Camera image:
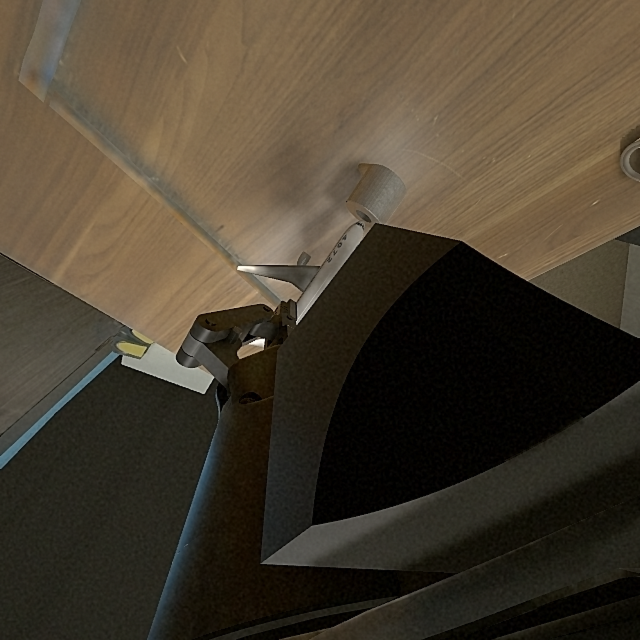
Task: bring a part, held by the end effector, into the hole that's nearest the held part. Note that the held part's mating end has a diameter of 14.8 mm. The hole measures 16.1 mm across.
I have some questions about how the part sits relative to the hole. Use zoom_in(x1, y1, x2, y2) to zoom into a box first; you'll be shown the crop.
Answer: zoom_in(320, 190, 420, 290)
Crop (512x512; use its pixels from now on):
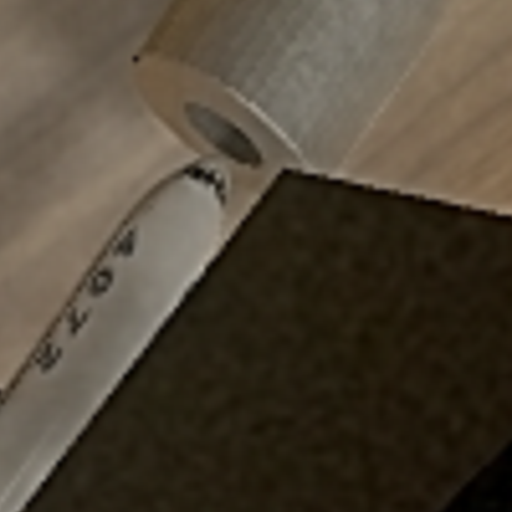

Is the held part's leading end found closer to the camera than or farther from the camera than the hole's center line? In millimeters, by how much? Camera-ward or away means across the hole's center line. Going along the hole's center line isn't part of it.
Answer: Hard to tell from this view: probably between 5.0 mm closer and 7.0 mm farther. A closer look or another angle would help.
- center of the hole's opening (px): [223, 135]
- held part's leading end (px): [222, 157]
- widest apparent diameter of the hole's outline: 98 px
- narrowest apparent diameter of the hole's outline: 30 px
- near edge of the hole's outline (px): [231, 122]
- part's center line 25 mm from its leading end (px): [132, 287]
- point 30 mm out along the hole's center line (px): [114, 293]
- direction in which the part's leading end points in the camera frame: [0.57, -0.80, -0.16]
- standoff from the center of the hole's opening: 2.7 mm
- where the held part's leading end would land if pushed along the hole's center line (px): [232, 143]
